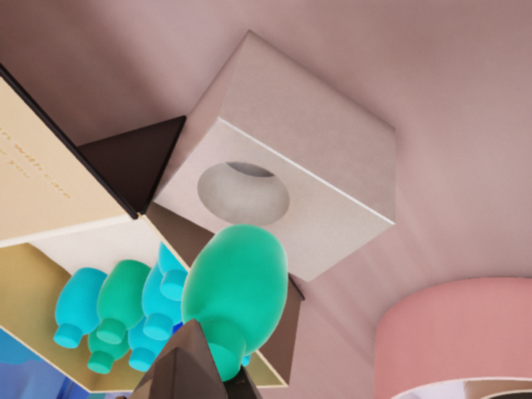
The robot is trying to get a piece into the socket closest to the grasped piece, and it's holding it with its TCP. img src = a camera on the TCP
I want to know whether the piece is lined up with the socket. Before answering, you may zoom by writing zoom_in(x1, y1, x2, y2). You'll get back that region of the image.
zoom_in(70, 79, 390, 399)
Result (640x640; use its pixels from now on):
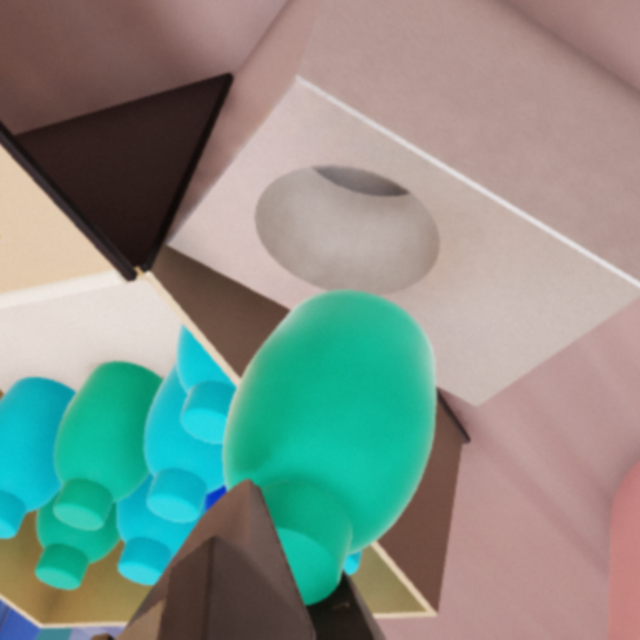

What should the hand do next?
Swing the piece's back end 4° right and 15° farther from the camera, pivoting on its leading end. Move the piece 5.9 mm left and 2.0 mm farther from the camera. Then guide it straight in.
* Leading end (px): [357, 351]
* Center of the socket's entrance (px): [346, 234]
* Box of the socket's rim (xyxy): [254, 164, 440, 296]
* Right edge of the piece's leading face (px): [434, 374]
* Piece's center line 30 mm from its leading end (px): [306, 499]
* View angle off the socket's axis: 48°
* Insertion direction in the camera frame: [0.16, -0.73, 0.67]
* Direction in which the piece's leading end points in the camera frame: [0.18, -0.51, 0.84]
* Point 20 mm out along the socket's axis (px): [321, 331]

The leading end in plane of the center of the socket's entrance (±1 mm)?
No
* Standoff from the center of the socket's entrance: 23.4 mm
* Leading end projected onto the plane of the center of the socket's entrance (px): [384, 235]
